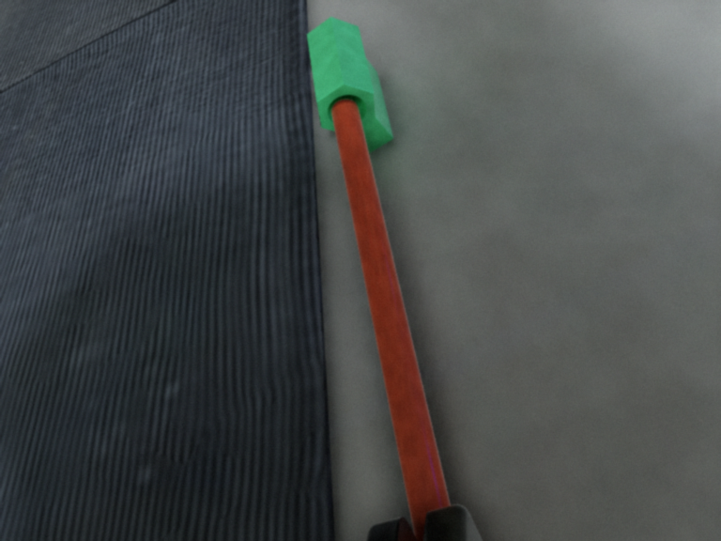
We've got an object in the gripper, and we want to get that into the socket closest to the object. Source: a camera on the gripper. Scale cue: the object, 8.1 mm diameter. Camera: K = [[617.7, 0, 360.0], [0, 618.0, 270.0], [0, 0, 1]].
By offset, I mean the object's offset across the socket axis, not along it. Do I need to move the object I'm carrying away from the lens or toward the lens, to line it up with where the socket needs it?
I need to move it away from the lens.

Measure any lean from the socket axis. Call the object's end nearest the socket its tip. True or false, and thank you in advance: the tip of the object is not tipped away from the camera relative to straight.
True

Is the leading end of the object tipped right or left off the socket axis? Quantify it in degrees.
left, 1.1 degrees

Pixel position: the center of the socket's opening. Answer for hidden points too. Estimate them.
(347, 111)

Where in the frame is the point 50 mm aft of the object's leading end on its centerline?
(373, 244)

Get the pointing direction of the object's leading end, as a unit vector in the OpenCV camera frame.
[-0.16, -0.83, 0.53]

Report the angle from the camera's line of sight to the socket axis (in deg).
39.4 degrees

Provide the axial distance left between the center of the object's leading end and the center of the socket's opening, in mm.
1.1 mm

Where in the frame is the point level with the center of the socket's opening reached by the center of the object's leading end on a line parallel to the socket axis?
(344, 106)

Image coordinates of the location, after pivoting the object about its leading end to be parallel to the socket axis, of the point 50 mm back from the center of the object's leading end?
(368, 237)
